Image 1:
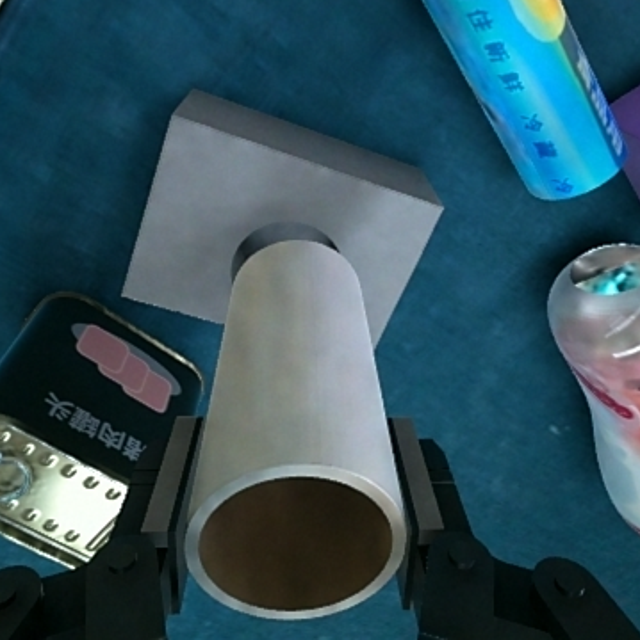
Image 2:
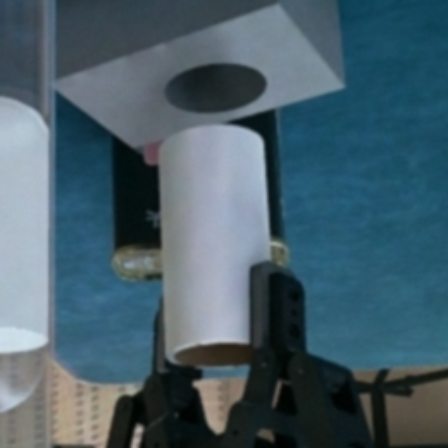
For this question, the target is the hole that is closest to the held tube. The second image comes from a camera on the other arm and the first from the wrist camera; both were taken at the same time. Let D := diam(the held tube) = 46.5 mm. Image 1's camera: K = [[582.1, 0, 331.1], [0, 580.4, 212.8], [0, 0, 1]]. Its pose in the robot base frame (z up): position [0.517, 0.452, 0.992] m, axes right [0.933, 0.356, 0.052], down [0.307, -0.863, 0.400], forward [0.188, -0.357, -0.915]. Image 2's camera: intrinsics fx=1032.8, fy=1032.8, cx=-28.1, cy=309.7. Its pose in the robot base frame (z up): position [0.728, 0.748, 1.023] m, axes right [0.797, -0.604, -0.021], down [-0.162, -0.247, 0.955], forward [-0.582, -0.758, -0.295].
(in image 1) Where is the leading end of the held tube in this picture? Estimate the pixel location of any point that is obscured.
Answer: (296, 298)
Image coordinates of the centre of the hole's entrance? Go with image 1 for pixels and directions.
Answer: (287, 273)
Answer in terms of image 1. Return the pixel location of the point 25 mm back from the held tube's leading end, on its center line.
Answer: (296, 340)
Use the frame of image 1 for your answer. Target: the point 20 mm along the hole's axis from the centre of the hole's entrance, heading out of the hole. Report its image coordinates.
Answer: (286, 298)
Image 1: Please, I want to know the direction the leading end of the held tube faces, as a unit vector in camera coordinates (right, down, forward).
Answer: [-0.05, -0.40, 0.92]
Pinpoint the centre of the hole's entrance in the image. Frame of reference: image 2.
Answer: (215, 89)
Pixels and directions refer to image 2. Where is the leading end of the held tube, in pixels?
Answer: (210, 148)
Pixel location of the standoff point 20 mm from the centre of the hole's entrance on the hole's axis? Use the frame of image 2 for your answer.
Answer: (217, 127)
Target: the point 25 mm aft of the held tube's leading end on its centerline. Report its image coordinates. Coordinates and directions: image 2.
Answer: (213, 200)
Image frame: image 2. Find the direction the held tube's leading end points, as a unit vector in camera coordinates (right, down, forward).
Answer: [0.02, -0.95, 0.30]
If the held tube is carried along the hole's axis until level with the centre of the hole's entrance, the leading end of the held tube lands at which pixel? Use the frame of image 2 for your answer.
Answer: (206, 80)
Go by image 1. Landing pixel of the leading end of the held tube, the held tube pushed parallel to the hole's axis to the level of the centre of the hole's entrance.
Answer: (296, 253)
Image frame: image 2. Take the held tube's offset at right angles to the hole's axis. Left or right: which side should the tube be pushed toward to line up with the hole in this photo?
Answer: right
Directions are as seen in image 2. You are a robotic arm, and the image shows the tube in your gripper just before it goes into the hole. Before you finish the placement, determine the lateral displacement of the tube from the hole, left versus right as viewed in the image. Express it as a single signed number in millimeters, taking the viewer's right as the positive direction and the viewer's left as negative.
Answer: -3.5 mm
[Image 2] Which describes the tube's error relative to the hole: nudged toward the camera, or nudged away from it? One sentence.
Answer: It's nudged toward the camera.
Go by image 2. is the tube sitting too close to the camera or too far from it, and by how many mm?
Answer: too close to the camera, 9.5 mm
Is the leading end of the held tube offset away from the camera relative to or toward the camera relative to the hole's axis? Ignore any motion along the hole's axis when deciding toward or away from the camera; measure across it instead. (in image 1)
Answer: toward
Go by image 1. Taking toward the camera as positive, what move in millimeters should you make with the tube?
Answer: -9.4 mm
